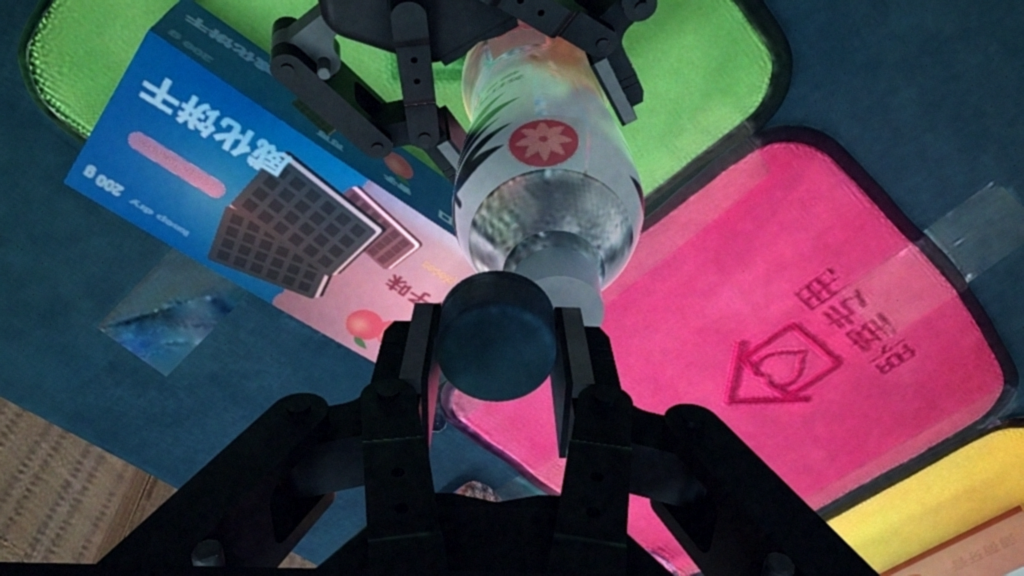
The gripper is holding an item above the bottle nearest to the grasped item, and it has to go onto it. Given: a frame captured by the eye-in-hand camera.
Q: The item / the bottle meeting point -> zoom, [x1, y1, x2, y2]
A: [370, 110, 750, 490]
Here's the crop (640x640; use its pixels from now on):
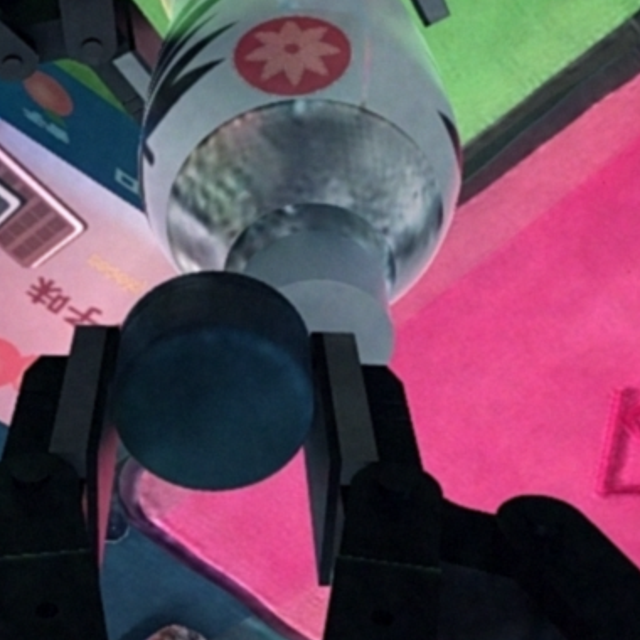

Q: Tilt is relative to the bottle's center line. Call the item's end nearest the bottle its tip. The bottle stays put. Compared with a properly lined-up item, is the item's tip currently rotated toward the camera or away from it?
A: The tip is rotated 5° away from the camera.

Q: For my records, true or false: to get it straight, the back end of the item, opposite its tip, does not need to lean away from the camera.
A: False

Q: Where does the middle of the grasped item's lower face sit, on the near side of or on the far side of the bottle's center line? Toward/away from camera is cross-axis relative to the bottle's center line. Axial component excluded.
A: near side

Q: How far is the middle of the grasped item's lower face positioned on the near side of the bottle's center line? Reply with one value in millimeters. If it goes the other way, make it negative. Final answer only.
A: +6.1

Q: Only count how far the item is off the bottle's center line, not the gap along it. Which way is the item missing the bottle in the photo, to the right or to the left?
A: It's missing it to the left.

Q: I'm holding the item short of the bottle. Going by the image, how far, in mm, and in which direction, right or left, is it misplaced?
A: 17.0 mm, left

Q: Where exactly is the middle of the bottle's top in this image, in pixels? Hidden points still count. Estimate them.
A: (315, 344)

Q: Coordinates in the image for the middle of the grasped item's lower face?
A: (213, 354)

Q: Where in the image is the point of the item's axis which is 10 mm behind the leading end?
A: (213, 388)

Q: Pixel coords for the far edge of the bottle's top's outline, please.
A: (316, 406)

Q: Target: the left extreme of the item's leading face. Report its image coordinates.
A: (116, 358)

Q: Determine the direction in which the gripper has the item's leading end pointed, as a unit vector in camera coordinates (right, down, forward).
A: [-0.01, -0.50, 0.87]

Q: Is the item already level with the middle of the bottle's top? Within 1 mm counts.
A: no

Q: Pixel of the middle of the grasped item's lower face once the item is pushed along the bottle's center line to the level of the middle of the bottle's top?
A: (214, 320)

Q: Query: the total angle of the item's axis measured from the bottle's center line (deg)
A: 5 degrees
